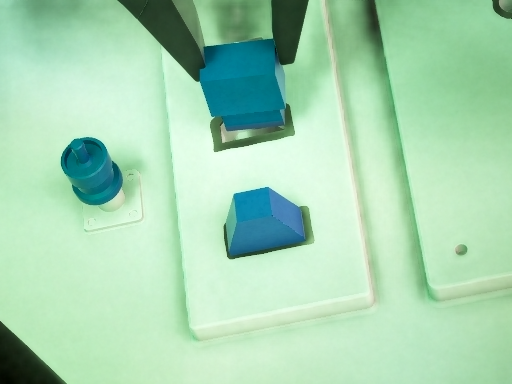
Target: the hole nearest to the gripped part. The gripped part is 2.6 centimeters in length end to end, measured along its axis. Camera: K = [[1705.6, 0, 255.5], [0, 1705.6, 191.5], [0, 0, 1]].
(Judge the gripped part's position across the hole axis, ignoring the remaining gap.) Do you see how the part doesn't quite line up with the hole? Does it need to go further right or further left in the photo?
It needs to go further left.

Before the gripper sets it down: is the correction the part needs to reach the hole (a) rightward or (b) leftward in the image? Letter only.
b

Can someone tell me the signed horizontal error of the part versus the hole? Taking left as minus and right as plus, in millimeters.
+1.6 mm

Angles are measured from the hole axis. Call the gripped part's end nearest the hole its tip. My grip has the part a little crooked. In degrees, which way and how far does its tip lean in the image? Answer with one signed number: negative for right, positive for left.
2°

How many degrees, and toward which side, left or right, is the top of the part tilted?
2 degrees, right

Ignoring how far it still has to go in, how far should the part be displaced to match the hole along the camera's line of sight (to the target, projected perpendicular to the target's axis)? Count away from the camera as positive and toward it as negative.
+0.7 mm

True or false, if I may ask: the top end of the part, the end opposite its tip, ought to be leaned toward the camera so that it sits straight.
True

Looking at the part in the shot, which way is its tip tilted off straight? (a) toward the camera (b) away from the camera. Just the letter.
a
